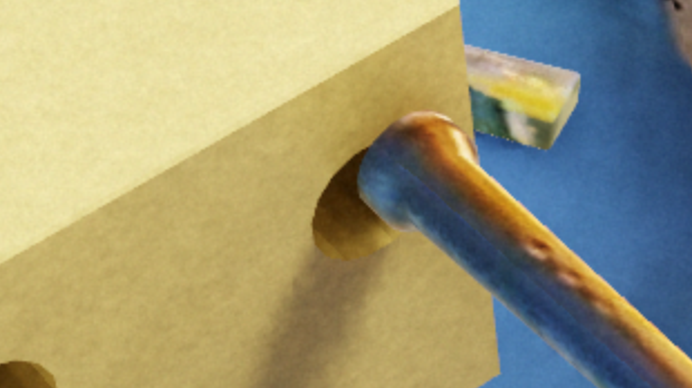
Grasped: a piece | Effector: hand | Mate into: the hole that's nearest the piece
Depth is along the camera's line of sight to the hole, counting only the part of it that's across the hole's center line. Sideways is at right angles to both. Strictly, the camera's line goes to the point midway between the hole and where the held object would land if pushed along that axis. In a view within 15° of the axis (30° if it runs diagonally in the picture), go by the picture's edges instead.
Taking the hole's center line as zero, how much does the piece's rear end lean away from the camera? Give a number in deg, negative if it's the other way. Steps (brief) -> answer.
If it were straight, the piece would be seen about 53° from end-on
It's seen about 52° from end-on
Its rear end leans 53 - 52 = 1° closer to the camera, so its leading end points farther from the camera
=> -1

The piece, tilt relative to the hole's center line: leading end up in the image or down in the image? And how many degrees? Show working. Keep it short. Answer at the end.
Leading end at (400, 155)
30 mm back along its center line: (546, 285)
If it were straight, that would be at (545, 292)
The difference has a component of 5.5 px up in the image
At about 8.34 px/mm, that's 5.5 / 8.34 = 0.7 mm
Its rear end leans asin(0.7 / 30) = 1° that way, so its leading end points down in the image
=> down, 1 degree
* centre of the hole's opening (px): (374, 198)
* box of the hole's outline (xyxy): [311, 136, 435, 259]
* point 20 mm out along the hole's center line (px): (468, 289)
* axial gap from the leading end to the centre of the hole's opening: 0.7 mm
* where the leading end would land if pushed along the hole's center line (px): (397, 152)
